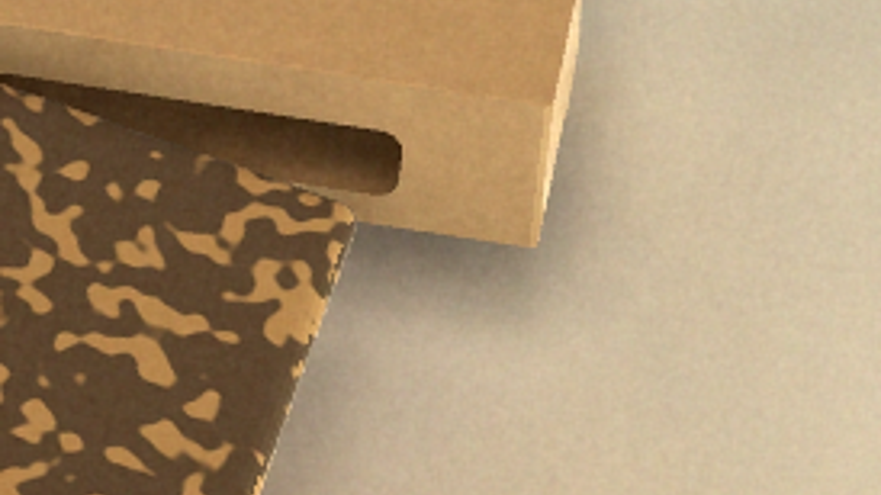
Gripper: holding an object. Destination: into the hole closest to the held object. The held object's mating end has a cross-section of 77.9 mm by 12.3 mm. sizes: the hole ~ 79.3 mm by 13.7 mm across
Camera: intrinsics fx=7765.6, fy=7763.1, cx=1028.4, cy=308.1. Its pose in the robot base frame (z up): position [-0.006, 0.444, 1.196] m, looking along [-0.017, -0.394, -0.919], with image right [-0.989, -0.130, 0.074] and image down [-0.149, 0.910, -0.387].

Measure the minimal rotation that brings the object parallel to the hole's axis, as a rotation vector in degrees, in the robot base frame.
[13, -3, 6]
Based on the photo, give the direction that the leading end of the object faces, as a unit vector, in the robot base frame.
[-0.12, -0.96, -0.23]
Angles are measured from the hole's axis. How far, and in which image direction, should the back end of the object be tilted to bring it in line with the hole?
5° to the right
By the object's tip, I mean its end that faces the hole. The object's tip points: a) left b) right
b
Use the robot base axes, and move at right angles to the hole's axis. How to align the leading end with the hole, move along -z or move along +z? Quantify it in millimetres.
0 mm
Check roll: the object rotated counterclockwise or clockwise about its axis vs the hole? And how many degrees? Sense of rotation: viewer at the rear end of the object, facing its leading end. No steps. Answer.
9° clockwise
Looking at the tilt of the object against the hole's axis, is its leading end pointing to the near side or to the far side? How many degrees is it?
14° to the near side
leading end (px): (132, 142)
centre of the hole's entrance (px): (160, 129)
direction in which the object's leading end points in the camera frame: [0.23, -0.77, 0.60]
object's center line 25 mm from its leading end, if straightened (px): (105, 238)
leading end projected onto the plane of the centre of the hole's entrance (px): (137, 123)
